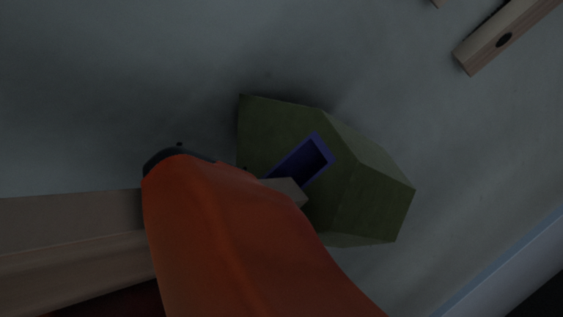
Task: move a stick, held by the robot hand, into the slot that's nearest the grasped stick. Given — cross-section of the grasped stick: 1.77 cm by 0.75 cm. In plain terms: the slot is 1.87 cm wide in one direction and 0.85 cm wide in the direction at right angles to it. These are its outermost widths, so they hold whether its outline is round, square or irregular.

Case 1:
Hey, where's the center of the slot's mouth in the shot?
(292, 173)
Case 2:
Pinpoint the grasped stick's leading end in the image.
(275, 210)
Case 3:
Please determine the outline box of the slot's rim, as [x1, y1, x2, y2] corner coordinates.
[258, 138, 328, 209]
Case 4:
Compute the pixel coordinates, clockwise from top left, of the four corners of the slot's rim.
(258, 184), (310, 138), (328, 163), (274, 209)
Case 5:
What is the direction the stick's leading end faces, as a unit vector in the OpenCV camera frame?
[0.40, 0.00, 0.91]
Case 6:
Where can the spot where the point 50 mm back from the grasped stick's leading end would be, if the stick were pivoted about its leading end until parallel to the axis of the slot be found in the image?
(129, 180)
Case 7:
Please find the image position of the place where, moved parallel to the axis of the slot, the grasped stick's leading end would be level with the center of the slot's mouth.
(283, 212)
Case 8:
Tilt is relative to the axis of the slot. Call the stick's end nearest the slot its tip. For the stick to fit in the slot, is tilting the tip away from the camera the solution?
No
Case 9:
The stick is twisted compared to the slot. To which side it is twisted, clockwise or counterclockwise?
Counterclockwise
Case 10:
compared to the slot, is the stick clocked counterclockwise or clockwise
counterclockwise
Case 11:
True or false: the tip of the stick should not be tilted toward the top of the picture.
True
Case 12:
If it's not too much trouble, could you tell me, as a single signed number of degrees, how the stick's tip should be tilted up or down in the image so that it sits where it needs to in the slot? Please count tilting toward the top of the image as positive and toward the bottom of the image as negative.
-9°
